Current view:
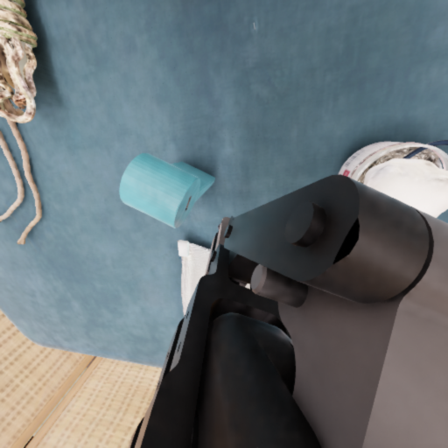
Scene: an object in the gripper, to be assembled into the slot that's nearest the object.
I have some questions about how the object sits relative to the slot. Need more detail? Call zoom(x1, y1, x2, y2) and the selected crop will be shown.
zoom(160, 170, 260, 270)
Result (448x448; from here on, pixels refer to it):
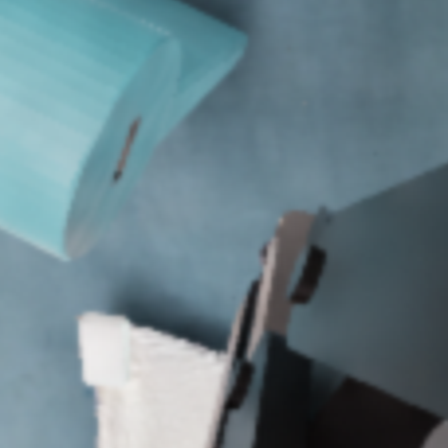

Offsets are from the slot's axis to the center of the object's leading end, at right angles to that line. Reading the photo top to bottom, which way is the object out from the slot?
Toward the bottom

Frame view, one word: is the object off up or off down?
down

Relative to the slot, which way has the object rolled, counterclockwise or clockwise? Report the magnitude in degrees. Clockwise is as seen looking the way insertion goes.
Can't tell exactly from this view: probably between 6.0° clockwise and 28.0° counterclockwise. I'd look again from closer, or from another side.

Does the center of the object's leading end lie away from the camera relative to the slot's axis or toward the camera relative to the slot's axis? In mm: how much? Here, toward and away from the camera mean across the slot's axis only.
Unclear from this view: somewhere between 6 mm toward and 6 mm away. I'd look again from closer, or from another side.

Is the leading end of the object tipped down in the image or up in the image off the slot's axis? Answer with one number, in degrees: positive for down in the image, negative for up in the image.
0.7

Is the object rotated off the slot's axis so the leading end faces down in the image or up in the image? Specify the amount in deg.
down, 0.7°

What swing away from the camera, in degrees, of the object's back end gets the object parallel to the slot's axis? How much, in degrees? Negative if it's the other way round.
0.6

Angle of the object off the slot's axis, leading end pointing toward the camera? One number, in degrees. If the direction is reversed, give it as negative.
-0.6

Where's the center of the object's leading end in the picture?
(261, 249)

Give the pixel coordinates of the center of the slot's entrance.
(126, 151)

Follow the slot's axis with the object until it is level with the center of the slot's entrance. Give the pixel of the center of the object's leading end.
(112, 177)
